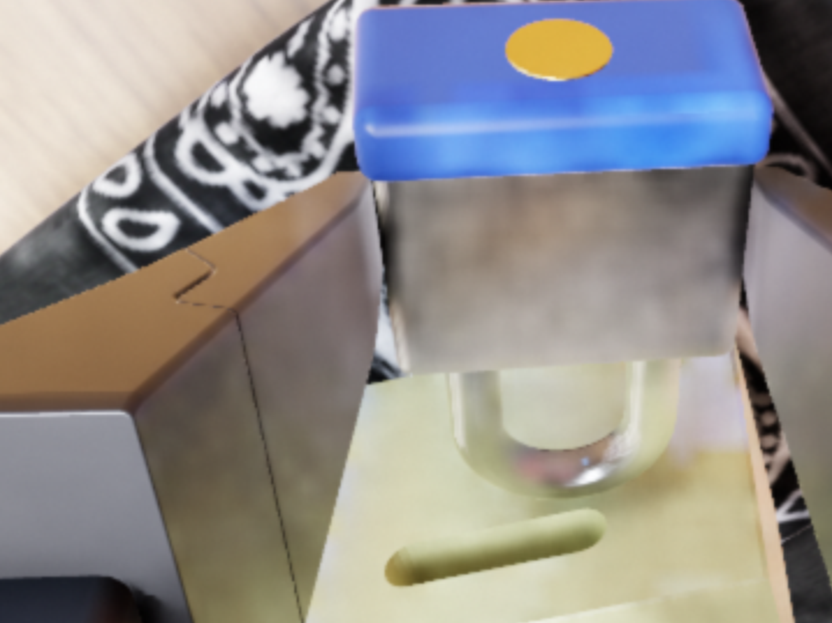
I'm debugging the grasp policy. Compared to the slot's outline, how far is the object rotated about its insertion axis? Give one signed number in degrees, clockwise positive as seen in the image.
-4°

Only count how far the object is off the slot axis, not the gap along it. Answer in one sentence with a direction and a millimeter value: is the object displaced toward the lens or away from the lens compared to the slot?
It is displaced 3.4 mm away from the lens.

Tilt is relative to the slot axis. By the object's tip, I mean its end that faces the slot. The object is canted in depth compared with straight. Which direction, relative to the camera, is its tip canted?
Away from the camera

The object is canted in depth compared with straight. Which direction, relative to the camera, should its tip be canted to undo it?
Toward the camera

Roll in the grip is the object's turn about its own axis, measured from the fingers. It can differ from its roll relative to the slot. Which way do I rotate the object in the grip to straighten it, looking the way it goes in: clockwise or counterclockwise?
clockwise

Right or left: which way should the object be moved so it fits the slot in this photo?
left

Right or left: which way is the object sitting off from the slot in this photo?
right

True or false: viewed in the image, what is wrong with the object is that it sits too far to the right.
True

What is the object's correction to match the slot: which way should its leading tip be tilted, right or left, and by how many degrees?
Right, 11 degrees
